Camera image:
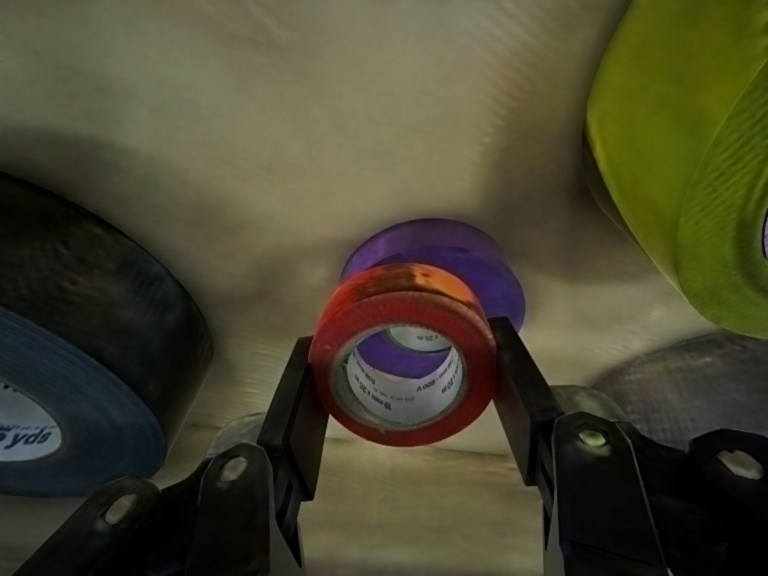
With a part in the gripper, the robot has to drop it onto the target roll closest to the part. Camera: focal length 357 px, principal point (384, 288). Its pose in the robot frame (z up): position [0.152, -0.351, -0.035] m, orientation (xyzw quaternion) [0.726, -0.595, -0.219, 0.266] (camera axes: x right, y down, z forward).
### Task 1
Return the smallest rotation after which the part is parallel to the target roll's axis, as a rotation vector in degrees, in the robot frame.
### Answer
[3, -13, 0]
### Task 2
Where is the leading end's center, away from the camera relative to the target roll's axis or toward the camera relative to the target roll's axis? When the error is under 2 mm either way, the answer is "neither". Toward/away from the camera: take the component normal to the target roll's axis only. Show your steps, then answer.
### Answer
Leading end at (403, 340), target roll at (430, 325)
Gap along the axis ≈ 24.5 mm
Pushed straight on, it lands at (400, 288)
Its miss has a component of 38.9 px toward the camera
Scale that way ≈ 1.93 px/mm
Offset = 38.9 / 1.93 = 20.2 mm
Answer: Toward
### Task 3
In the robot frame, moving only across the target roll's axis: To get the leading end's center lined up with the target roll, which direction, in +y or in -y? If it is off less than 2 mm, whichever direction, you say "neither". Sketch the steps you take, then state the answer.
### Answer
Move right ≈ 9.9 mm, along [0.32, -0.95, 0.00]
Move away from the camera ≈ 20.1 mm, along [-0.95, -0.32, 0.00]
y: 9.9 × -0.95 + 20.1 × -0.32 = -15.8 mm
Answer: -y
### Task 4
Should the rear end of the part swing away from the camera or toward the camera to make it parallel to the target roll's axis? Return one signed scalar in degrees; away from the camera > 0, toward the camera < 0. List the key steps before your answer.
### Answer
If it were straight, the part would be seen about 49° from end-on
It's seen about 35° from end-on
Its rear end leans 49 - 35 = 14° toward the camera, so its leading end points away from the camera
Answer: 14
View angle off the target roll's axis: 47°
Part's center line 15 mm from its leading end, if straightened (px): (405, 382)
